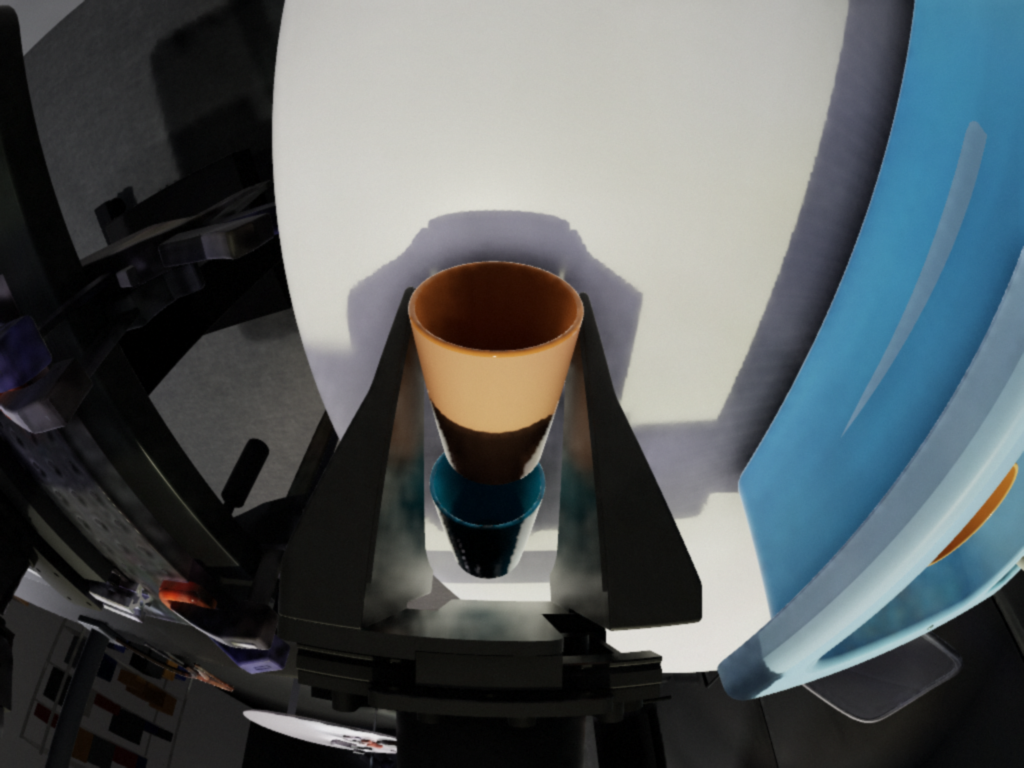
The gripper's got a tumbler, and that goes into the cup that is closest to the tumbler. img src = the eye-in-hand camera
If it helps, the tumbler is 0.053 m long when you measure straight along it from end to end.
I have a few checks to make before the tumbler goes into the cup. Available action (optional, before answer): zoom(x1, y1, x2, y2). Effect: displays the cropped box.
zoom(240, 190, 700, 650)
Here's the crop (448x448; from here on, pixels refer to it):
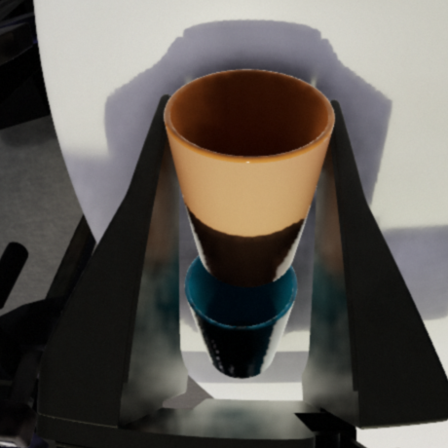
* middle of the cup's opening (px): [240, 281]
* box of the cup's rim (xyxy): [188, 243, 293, 326]
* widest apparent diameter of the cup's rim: 105 px
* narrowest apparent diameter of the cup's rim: 83 px
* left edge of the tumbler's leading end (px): [199, 249]
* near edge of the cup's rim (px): [240, 326]
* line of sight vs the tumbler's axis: 40°
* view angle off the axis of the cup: 37°
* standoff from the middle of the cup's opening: 21.7 mm
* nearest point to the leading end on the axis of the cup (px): [240, 241]
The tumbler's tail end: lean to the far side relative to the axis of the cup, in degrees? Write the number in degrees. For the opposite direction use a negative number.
-1
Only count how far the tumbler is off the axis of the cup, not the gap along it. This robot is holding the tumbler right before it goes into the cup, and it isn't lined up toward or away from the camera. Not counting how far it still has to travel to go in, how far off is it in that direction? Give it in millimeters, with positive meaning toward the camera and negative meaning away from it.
+3.8 mm
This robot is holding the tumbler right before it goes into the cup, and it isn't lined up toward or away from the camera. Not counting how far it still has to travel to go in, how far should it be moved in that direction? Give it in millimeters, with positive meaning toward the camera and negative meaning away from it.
-3.8 mm
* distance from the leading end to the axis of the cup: 4.3 mm
